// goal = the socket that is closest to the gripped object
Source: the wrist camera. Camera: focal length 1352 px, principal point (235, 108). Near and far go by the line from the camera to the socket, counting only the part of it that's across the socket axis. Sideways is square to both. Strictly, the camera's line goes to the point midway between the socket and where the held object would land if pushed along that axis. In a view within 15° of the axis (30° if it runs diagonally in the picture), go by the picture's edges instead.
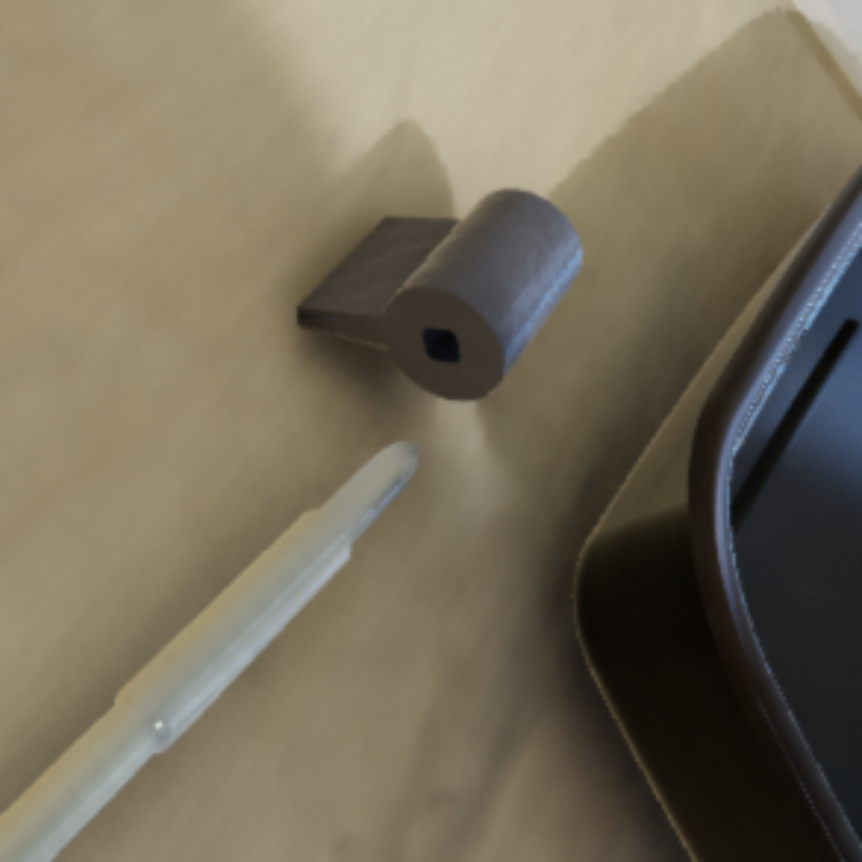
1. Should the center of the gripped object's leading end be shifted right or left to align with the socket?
left
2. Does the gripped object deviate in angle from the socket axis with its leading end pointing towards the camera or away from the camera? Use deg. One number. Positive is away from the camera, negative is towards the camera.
1
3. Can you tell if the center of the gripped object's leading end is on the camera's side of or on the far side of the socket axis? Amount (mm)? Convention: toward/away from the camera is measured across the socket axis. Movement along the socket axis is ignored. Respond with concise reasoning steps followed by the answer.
Leading end at (415, 446), socket at (441, 345)
Gap along the axis ≈ 18.3 mm
Pushed straight in, it lands at (470, 372)
Its miss has a component of 3.0 px away from the camera
Scale that way ≈ 4.86 px/mm
Offset = 3.0 / 4.86 = 0.6 mm
Final answer: 0.6 mm to the far side
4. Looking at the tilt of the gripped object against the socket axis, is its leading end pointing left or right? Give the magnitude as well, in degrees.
6° right
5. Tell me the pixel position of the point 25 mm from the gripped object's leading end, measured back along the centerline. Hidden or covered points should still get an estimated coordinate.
(311, 551)
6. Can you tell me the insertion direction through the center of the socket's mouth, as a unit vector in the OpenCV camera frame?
[0.54, -0.41, 0.73]
